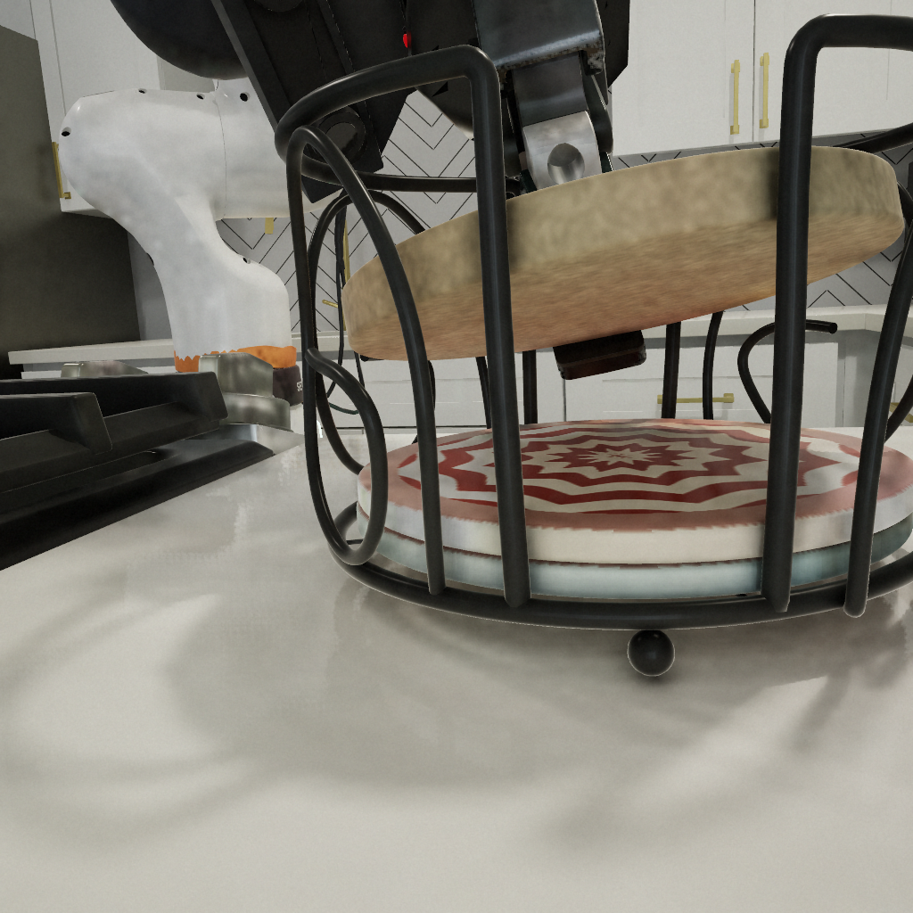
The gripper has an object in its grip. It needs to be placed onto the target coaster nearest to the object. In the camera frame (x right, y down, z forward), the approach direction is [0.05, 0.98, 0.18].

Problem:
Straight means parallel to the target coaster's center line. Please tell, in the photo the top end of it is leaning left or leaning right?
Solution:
left
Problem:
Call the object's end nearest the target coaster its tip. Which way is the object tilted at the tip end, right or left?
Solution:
Right
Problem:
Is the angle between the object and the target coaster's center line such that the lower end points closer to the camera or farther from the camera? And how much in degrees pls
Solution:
closer, 9°
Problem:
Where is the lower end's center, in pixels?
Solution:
[611, 306]
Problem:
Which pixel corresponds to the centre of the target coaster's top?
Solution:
[619, 456]
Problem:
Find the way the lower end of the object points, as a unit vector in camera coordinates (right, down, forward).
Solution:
[0.17, 0.98, 0.00]
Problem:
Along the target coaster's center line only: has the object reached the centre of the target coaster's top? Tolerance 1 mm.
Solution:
no
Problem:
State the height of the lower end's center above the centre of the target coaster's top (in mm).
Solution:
28.7 mm
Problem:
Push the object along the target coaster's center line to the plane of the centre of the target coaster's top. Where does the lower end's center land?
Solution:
[613, 456]
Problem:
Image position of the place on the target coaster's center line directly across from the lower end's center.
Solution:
[617, 305]
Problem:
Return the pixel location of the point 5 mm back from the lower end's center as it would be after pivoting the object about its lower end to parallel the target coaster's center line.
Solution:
[610, 279]
